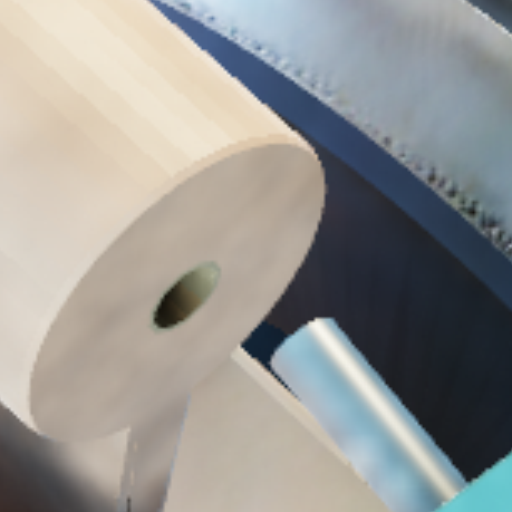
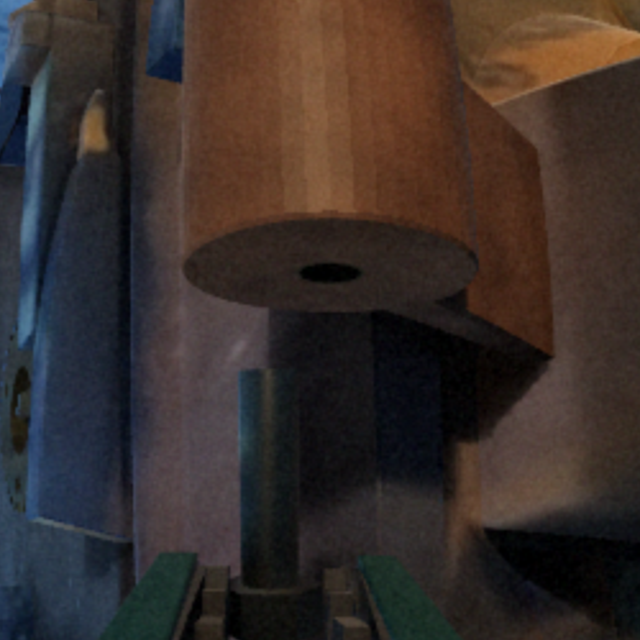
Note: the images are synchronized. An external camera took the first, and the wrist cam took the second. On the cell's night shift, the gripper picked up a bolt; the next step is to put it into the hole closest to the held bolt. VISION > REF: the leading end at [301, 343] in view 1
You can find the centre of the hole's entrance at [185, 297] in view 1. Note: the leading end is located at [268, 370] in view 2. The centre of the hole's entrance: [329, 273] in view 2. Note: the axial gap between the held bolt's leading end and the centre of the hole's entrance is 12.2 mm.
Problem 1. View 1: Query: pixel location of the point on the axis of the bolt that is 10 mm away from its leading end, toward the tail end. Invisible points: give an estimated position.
[384, 443]
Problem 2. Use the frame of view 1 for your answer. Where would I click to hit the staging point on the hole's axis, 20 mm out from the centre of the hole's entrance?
[366, 460]
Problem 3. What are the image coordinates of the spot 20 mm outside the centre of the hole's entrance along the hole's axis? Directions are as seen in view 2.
[332, 451]
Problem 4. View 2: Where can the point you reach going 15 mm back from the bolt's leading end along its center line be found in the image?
[269, 517]
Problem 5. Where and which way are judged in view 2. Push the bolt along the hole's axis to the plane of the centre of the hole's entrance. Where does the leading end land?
[266, 257]
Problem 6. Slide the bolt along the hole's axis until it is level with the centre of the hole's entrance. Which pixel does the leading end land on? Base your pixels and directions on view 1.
[185, 238]
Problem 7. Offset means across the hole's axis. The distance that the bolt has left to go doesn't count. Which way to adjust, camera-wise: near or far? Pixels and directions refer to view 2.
Far.
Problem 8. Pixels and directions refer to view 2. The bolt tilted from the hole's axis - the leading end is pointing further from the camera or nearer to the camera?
Nearer
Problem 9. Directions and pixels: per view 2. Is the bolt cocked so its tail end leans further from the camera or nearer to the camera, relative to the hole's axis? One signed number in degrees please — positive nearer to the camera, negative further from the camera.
-8.6
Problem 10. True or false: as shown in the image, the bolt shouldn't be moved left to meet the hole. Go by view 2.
True
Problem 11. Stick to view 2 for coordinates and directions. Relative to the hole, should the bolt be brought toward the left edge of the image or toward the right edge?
It should be brought toward the right edge.
